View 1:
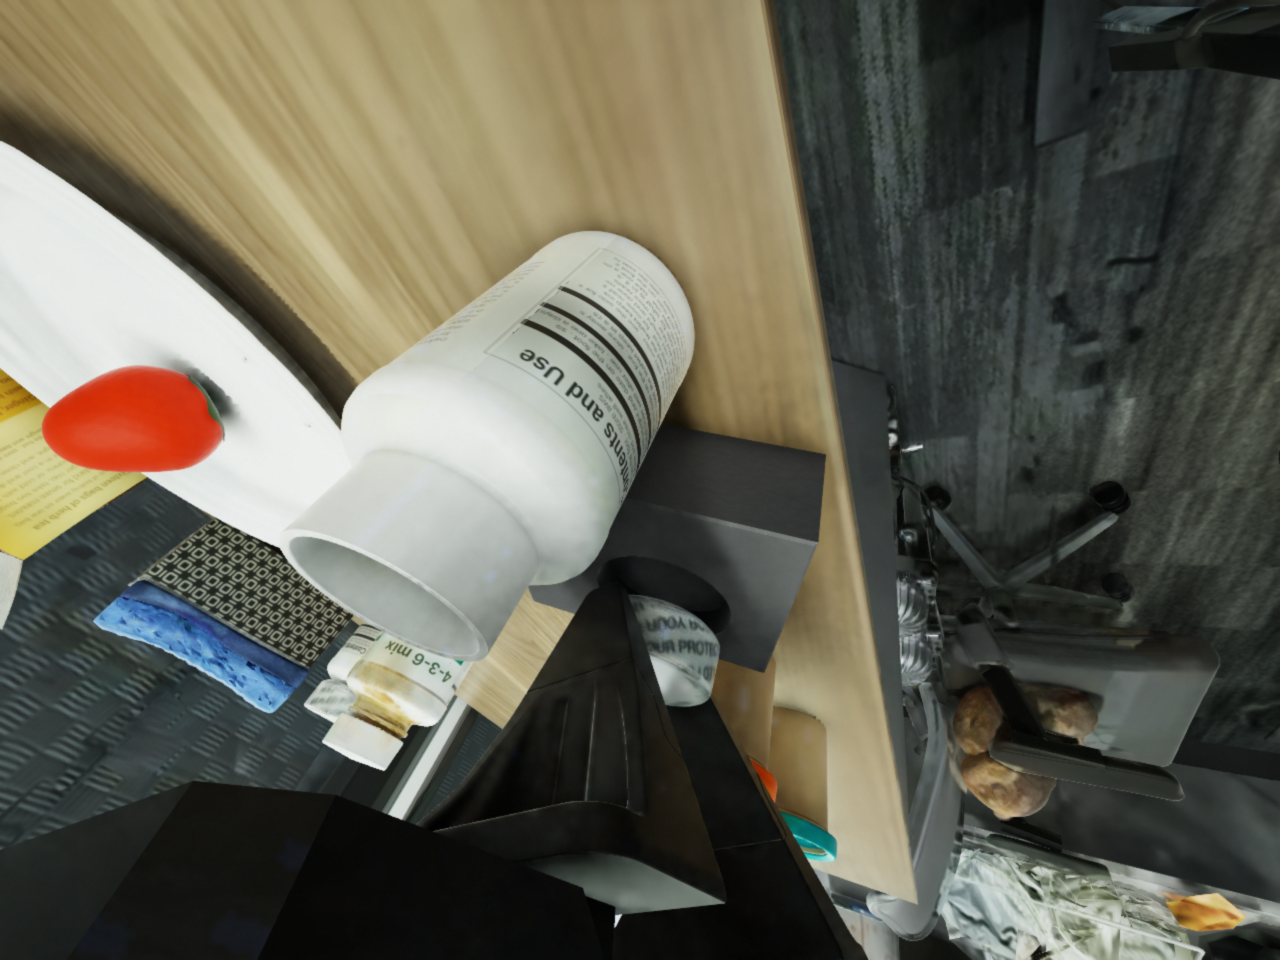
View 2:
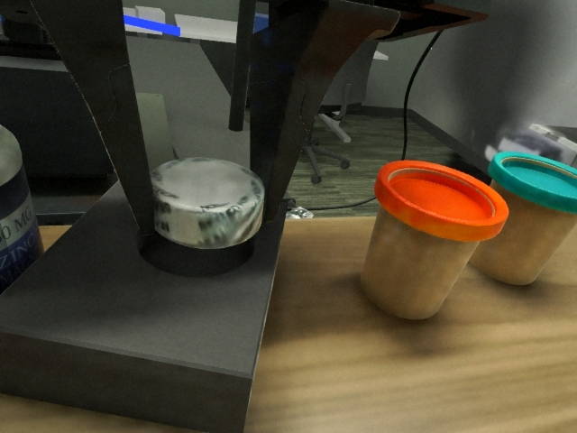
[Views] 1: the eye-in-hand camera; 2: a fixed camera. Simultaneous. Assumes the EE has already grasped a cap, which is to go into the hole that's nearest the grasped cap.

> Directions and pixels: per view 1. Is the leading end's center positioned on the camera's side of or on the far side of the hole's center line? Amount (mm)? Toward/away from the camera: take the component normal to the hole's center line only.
Far side, 2.5 mm

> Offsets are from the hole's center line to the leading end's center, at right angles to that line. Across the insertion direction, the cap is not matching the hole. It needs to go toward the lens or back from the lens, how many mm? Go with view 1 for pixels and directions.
Toward the lens, 2.5 mm.

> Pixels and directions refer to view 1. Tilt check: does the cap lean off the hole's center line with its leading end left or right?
Left

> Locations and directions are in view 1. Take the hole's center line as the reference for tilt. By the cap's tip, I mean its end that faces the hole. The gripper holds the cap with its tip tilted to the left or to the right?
The tip is tilted to the left.
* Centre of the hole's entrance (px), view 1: (661, 599)
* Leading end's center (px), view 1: (656, 626)
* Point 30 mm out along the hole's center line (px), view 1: (628, 695)
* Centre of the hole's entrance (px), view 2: (198, 236)
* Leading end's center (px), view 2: (206, 220)
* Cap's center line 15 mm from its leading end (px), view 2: (209, 183)
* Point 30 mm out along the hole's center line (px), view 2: (200, 163)
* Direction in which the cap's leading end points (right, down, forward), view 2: [-0.16, 0.84, 0.51]
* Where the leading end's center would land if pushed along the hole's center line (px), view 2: (206, 236)
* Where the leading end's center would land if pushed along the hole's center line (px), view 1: (663, 604)

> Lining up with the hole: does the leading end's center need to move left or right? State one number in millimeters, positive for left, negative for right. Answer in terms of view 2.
2.8

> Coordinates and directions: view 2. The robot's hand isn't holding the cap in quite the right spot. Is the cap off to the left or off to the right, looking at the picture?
It's off to the right.
